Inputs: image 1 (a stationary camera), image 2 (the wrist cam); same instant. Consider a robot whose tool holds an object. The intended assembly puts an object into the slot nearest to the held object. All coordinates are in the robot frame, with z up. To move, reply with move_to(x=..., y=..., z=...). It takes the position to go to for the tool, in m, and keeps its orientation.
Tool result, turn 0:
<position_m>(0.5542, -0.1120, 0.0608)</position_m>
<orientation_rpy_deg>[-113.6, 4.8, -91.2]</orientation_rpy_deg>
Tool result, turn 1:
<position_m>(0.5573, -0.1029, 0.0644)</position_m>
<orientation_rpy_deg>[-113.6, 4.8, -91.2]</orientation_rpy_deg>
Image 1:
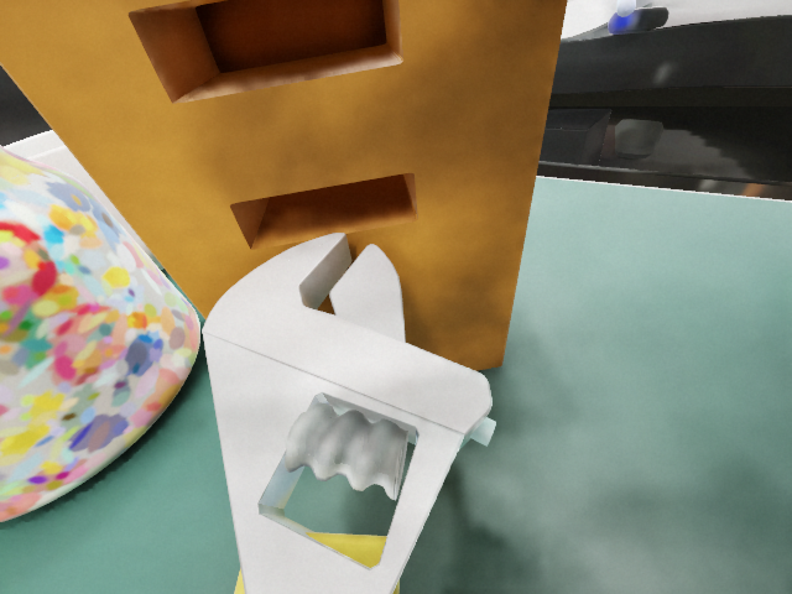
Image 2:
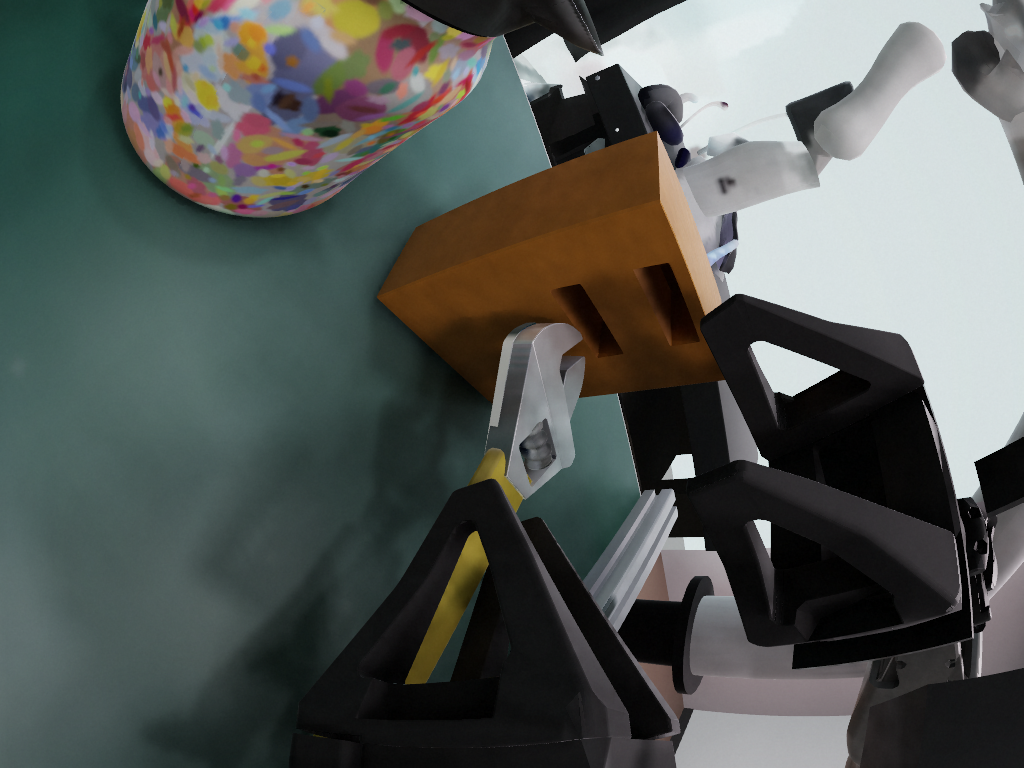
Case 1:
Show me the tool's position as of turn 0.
(0.5542, -0.1120, 0.0608)
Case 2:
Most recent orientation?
[-113.6, 4.8, -91.2]
